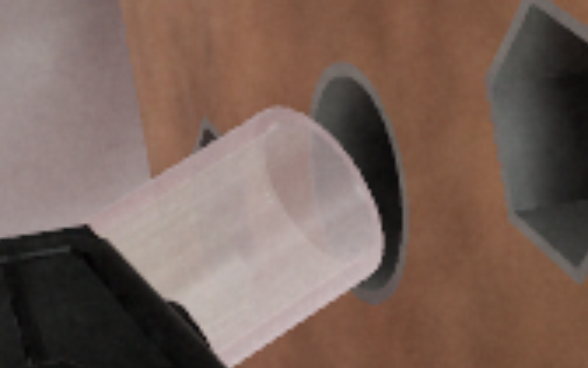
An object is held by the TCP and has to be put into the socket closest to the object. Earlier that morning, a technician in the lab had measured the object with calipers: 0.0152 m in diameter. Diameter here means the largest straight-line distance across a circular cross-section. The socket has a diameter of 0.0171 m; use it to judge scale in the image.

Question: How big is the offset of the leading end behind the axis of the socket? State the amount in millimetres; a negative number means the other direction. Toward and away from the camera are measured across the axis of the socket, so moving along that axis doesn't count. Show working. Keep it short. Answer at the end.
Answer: Leading end at (317, 192), socket at (355, 183)
Gap along the axis ≈ 3.1 mm
Pushed straight in, it lands at (354, 187)
Its miss has a component of 1.4 px away from the viewer
Scale that way ≈ 4.88 px/mm
Offset = 1.4 / 4.88 = 0.3 mm
Answer: 0.3
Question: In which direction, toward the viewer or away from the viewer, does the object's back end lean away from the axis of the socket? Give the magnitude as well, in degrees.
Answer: Toward, 8°
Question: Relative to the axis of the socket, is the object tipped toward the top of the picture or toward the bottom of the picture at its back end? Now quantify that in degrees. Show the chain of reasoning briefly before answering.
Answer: Leading end at (317, 192)
10 mm back along its center line: (218, 255)
If it were straight, that would be at (196, 212)
The difference has a component of 46.4 px toward the bottom of the picture
At about 13.22 px/mm, that's 46.4 / 13.22 = 3.5 mm
Its back end leans asin(3.5 / 10) = 20° that way, so its leading end points toward the top of the picture
Answer: Down, 20°
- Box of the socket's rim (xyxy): [312, 75, 402, 291]
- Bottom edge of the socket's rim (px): (372, 291)
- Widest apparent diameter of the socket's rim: 218 px
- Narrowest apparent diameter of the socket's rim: 84 px
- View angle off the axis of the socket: 67°
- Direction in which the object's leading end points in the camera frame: [0.71, -0.49, 0.51]
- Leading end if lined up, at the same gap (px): (318, 189)
